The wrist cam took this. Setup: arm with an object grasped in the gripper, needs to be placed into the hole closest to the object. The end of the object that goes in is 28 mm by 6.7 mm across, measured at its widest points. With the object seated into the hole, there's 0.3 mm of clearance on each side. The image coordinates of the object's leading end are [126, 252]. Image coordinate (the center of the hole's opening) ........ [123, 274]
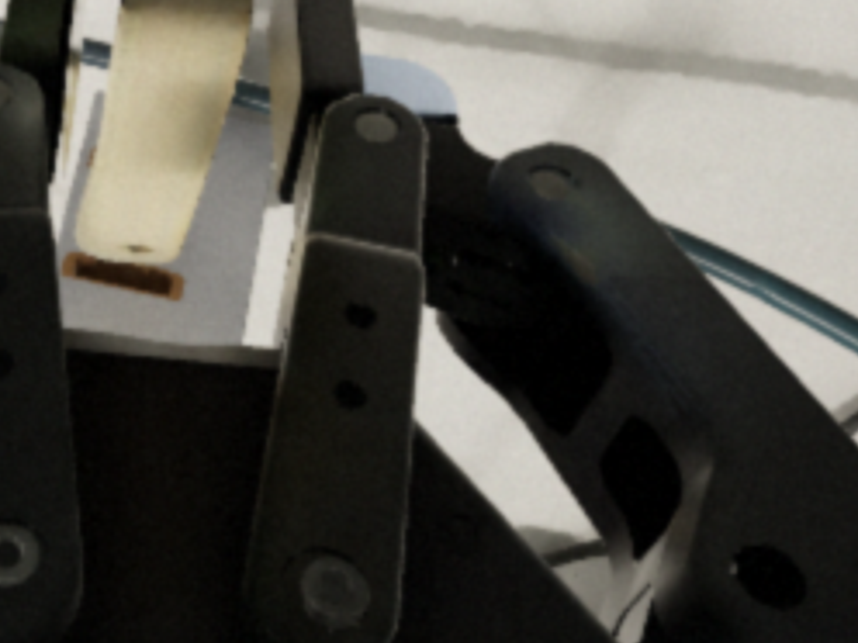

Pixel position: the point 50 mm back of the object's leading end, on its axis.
[135, 204]
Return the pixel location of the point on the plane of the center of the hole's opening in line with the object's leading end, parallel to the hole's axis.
[123, 272]
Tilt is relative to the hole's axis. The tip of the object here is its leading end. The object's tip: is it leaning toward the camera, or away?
away
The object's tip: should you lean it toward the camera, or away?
toward
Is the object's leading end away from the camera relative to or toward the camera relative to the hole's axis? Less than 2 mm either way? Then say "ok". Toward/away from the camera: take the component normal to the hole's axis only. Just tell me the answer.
ok
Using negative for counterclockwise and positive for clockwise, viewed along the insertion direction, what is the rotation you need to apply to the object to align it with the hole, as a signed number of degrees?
+7°
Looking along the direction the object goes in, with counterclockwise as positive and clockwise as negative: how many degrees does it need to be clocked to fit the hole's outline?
-7°
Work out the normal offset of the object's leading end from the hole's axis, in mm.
0.7 mm
